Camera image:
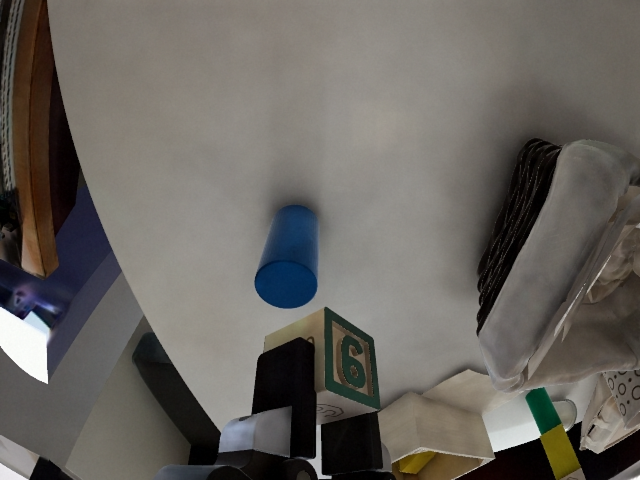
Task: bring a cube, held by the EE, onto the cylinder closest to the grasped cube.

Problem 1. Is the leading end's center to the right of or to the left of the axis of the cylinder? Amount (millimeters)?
right, 16 mm
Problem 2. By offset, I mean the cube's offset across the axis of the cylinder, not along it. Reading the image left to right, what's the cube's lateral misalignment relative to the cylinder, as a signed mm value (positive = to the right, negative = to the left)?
+16 mm
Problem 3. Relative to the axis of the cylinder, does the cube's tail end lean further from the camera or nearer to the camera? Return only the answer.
further
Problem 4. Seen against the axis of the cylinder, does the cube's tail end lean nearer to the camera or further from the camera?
further
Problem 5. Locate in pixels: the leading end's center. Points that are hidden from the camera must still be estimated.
(319, 337)
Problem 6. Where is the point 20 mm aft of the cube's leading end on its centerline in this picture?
(319, 384)
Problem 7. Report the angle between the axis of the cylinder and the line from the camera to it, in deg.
38°
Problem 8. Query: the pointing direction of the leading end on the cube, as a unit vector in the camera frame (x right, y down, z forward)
[0.00, -0.67, 0.74]
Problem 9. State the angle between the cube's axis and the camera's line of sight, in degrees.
59°
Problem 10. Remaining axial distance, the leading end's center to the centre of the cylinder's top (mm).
30 mm
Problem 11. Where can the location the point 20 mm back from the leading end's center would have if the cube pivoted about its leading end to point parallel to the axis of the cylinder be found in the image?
(319, 378)
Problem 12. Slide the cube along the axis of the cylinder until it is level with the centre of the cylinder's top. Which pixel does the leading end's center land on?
(320, 290)
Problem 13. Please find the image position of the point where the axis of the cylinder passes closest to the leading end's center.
(278, 333)
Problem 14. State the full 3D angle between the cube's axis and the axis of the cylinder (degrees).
12°
